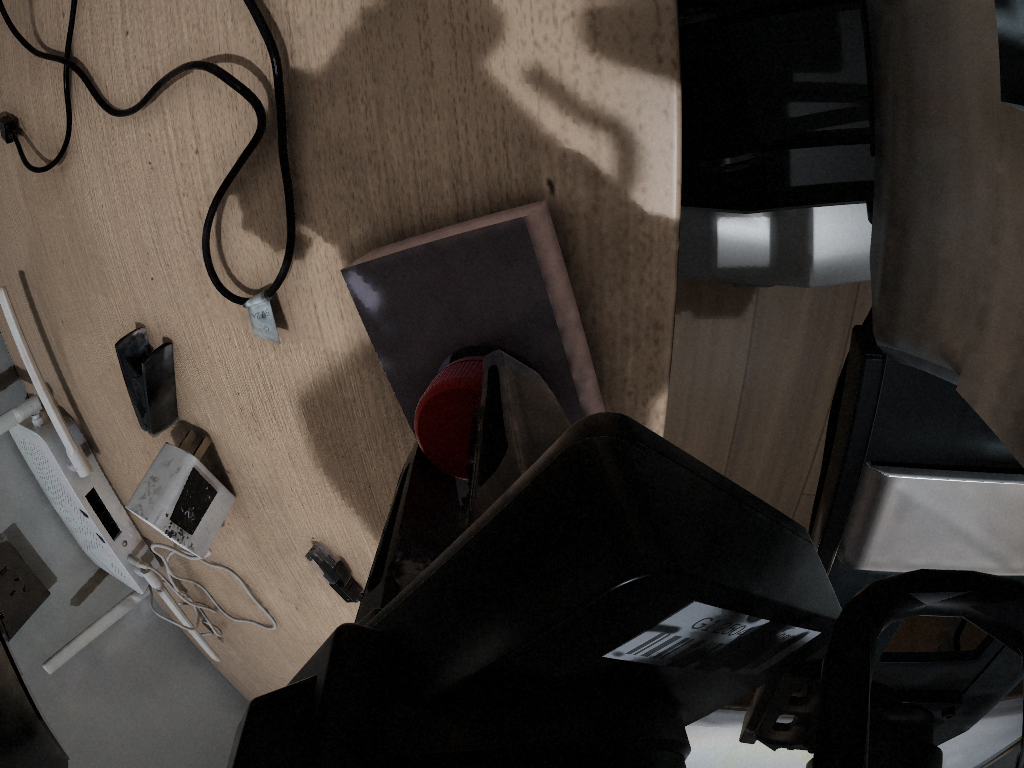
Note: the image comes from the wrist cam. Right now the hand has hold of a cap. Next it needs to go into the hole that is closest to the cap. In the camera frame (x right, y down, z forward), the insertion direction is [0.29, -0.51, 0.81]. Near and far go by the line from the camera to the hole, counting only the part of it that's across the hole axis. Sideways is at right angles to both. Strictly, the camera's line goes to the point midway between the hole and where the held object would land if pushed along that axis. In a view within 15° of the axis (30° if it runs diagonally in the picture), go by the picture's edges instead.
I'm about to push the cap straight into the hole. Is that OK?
Not yet. Swing the cap's tail end 12° farther from the camera, pivoting on its leading end. Then push it straight in.
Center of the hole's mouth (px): [493, 400]
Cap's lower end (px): [481, 407]
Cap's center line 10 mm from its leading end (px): [473, 423]
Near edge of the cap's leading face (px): [507, 364]
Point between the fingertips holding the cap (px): [466, 407]
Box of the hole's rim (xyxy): [435, 344, 554, 450]
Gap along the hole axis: 5.0 mm
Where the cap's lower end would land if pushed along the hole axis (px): [487, 397]
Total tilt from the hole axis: 12°
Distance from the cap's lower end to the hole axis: 1.8 mm
